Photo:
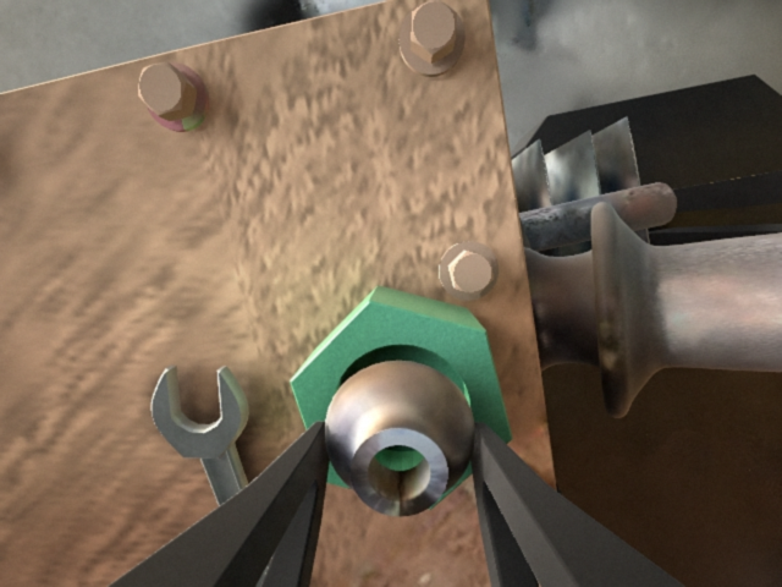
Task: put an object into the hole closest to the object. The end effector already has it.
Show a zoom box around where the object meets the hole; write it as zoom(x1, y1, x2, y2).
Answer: zoom(250, 320, 500, 570)
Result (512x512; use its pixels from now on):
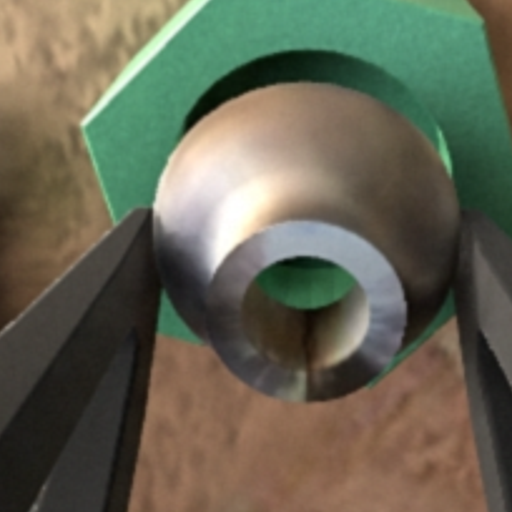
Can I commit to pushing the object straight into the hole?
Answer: Yes. It's lined up and straight, so push it straight in.
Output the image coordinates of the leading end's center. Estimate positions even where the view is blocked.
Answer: (306, 218)
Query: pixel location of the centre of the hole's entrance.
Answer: (309, 185)
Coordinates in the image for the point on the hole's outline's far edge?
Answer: (304, 313)
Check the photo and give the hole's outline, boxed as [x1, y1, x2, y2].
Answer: [170, 49, 451, 313]
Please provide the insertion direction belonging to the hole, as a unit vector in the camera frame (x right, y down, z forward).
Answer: [0.04, -0.16, 0.99]
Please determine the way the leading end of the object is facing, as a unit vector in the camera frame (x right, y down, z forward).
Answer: [0.03, -0.17, 0.98]
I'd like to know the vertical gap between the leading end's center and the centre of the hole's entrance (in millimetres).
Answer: 11 mm
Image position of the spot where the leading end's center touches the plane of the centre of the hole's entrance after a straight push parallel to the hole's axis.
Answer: (307, 182)
